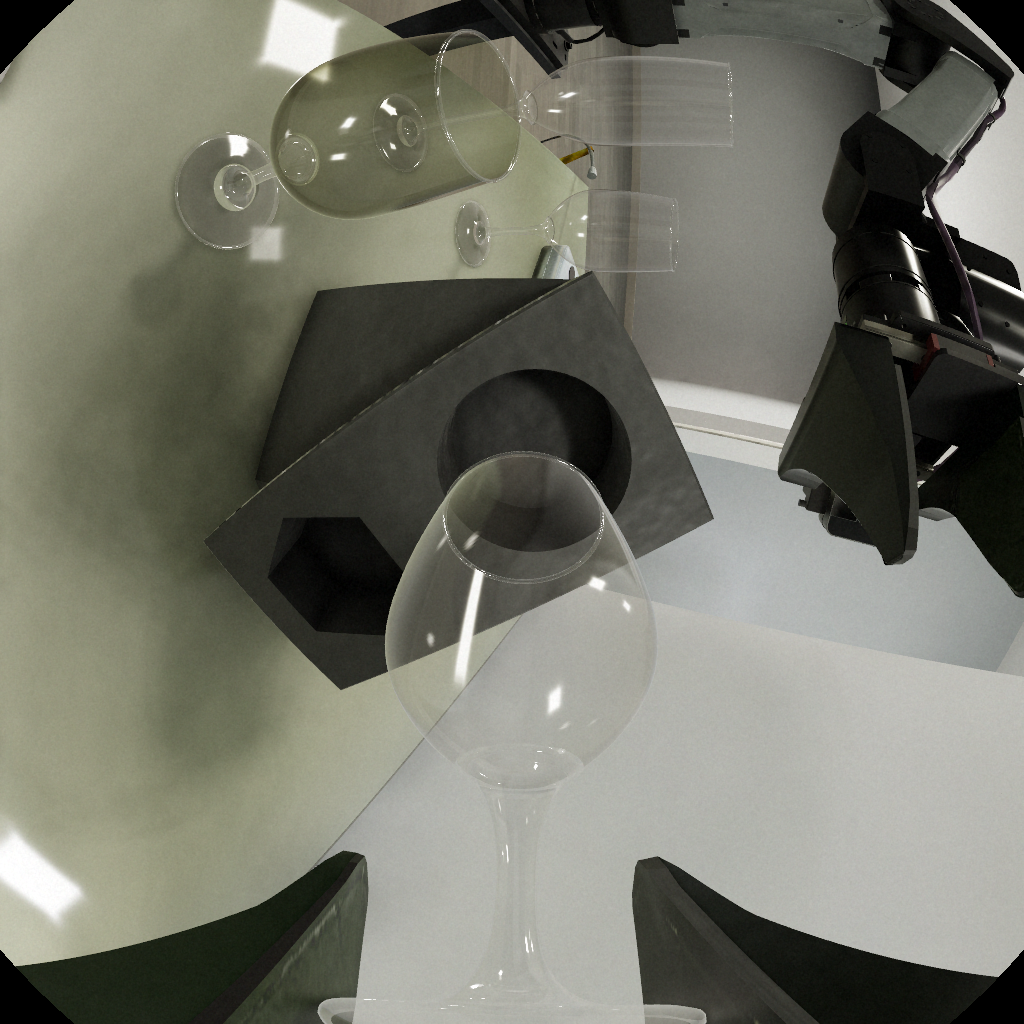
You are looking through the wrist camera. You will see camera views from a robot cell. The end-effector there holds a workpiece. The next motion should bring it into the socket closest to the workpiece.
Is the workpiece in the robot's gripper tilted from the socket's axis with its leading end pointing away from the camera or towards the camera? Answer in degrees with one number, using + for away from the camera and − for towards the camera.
-10
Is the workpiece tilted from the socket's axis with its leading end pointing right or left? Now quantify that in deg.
0 deg
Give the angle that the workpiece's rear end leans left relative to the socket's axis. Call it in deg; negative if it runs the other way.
0
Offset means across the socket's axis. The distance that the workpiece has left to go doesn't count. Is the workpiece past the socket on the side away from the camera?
Yes
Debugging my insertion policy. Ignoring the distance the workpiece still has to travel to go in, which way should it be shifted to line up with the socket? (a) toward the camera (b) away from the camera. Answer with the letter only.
a
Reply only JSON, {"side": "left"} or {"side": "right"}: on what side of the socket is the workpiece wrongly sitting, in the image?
{"side": "left"}
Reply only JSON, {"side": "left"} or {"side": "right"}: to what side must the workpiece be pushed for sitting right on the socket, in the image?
{"side": "right"}
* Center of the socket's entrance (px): [534, 467]
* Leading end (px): [523, 522]
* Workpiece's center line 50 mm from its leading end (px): [521, 674]
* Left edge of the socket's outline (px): [437, 469]
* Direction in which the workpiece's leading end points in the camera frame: [0.03, -0.58, 0.81]
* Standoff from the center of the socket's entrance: 8.9 mm
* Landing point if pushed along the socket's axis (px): [523, 508]
